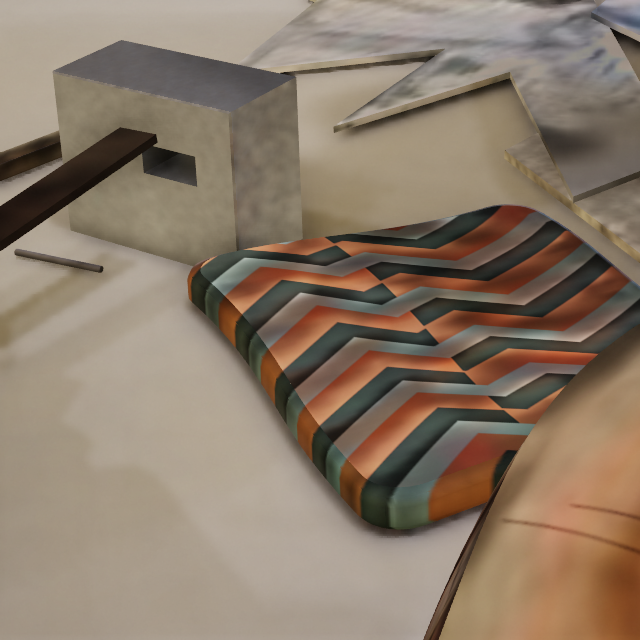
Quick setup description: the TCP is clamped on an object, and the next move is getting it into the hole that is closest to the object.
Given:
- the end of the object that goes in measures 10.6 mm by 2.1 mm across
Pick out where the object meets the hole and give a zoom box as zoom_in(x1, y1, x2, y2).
zoom_in(20, 20, 230, 230)
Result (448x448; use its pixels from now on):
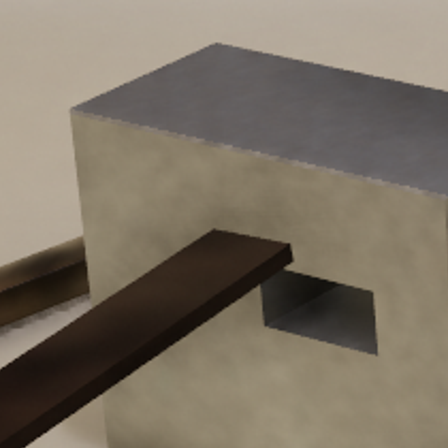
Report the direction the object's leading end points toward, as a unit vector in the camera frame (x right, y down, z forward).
[0.56, -0.51, 0.65]
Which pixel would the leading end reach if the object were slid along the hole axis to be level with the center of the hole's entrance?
(295, 222)
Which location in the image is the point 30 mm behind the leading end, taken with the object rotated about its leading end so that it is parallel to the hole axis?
(66, 341)
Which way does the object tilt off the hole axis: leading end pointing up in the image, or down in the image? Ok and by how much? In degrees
up, 5.1°
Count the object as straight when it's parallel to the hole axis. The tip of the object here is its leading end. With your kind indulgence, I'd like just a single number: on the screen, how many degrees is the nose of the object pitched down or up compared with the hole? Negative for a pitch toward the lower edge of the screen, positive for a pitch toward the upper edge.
+5.1°
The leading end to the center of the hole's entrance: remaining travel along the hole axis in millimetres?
6.8 mm
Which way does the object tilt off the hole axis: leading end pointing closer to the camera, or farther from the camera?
closer
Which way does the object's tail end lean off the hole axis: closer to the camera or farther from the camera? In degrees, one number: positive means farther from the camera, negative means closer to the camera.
4.0
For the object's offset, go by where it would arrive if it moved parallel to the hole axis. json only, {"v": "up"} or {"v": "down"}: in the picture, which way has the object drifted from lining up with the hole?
{"v": "up"}
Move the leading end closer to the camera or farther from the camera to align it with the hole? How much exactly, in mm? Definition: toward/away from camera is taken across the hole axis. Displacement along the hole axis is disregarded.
farther, 3.3 mm
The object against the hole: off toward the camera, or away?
toward the camera
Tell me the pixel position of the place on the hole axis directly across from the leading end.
(278, 330)
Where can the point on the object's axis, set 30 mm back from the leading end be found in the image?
(68, 371)
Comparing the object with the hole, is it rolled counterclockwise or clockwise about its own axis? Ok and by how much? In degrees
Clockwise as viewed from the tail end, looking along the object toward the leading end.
counterclockwise, 1.0°
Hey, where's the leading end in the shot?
(255, 243)
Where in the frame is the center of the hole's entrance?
(317, 309)
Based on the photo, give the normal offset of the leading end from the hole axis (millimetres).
10.0 mm
